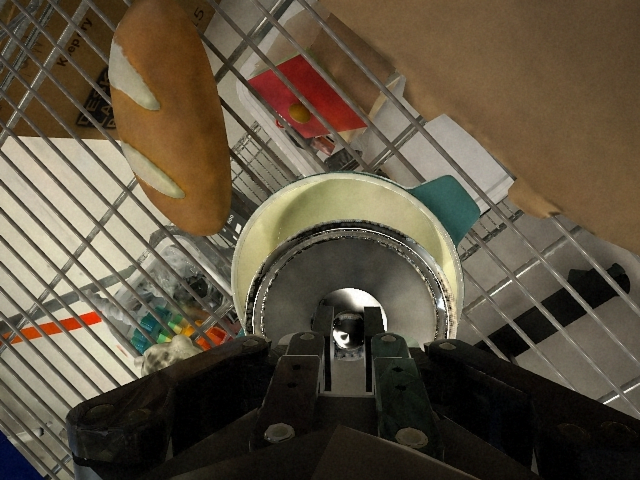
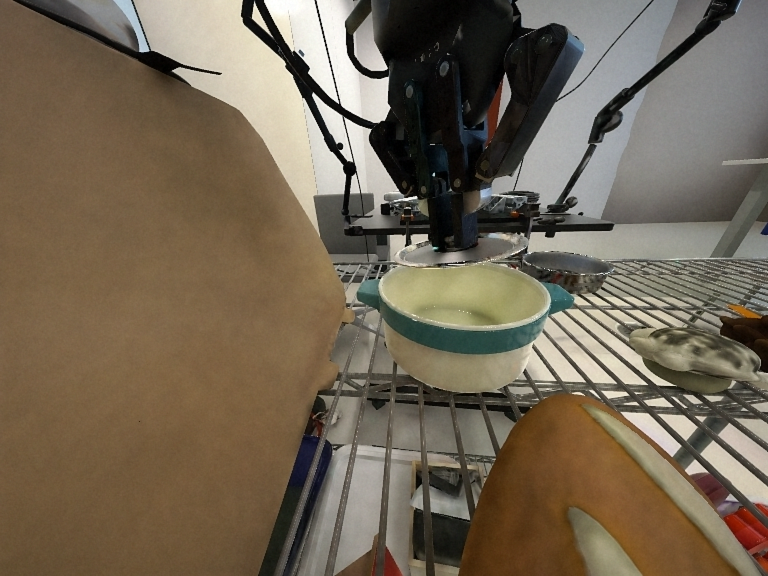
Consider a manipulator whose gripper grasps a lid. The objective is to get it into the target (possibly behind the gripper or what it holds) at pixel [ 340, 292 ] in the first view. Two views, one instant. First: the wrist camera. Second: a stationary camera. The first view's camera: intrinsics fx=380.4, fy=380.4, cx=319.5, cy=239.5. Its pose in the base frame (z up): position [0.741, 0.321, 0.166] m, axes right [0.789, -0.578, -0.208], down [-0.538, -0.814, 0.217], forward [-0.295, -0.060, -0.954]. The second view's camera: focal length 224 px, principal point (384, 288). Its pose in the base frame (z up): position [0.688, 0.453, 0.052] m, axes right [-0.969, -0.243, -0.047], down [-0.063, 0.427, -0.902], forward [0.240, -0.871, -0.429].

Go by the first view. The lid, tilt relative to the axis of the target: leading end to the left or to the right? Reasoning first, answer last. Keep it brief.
Leading end at (348, 321)
10 mm back along its center line: (348, 330)
If it were straight, that would be at (345, 331)
The difference has a component of 2.8 px to the right
At about 2.24 px/mm, that's 2.8 / 2.24 = 1.2 mm
Its rear end leans asin(1.2 / 10) = 7° that way, so its leading end points to the left
Final answer: Left

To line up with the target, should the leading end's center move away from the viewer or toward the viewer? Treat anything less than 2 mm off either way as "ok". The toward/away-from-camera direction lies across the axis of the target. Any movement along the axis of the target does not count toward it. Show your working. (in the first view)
The first view: leading end at (348, 321), target at (340, 292)
The second view: leading end at (454, 251), target at (456, 282)
Let g be the gap along the axis, d the offset away from the first view's camera, and s the offset to the right in the first view
s ≈ 9.1 mm
In the first view it looks 11.1 mm out along the axis: 0.38 g + 0.92 d - 0.05 s = 11.1
In the second view it looks 24.2 mm out along the axis: 0.92 g + 0.25 d + 0.31 s = 24.2
Solving: g = 22.3 mm, d = 3.3 mm
Final answer: Toward

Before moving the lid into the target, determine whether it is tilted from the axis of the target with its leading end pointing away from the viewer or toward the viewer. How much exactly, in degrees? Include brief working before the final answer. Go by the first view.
Leading end at (348, 321)
10 mm back along its center line: (348, 330)
If it were straight, that would be at (345, 331)
The difference has a component of 2.1 px toward the viewer
At about 2.01 px/mm, that's 2.1 / 2.01 = 1.0 mm
Its rear end leans asin(1.0 / 10) = 6° that way, so its leading end points away from the viewer
Final answer: Away, 6 deg

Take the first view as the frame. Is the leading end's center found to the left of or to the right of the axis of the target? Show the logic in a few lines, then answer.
Leading end at (348, 321), target at (340, 292)
Gap along the axis ≈ 22.4 mm
Pushed straight in, it lands at (354, 304)
Its miss has a component of 17.3 px to the right
Scale that way ≈ 1.89 px/mm
Offset = 17.3 / 1.89 = 9.2 mm
Final answer: Right
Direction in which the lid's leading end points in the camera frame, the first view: [0.06, -0.16, 0.98]
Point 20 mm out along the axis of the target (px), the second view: (458, 258)
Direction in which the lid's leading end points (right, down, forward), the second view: [0.19, 0.92, 0.35]
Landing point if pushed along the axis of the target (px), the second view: (452, 277)
